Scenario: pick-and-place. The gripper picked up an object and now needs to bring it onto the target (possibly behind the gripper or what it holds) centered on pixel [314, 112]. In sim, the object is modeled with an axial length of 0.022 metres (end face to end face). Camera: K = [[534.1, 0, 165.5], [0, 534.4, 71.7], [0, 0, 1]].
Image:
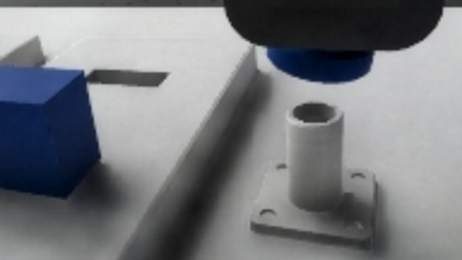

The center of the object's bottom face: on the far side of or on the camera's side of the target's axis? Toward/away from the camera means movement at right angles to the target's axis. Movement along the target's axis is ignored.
Camera's side
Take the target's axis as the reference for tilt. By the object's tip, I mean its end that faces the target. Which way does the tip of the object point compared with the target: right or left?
Left
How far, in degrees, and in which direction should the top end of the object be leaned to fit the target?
9° to the left
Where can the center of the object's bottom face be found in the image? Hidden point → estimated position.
(317,60)
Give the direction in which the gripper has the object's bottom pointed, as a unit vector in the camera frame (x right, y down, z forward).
[-0.03, 0.89, 0.46]
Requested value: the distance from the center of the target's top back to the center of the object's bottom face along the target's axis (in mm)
10 mm
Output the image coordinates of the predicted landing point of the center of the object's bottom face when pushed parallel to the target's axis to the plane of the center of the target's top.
(317,125)
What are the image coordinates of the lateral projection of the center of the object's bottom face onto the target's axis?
(313,49)
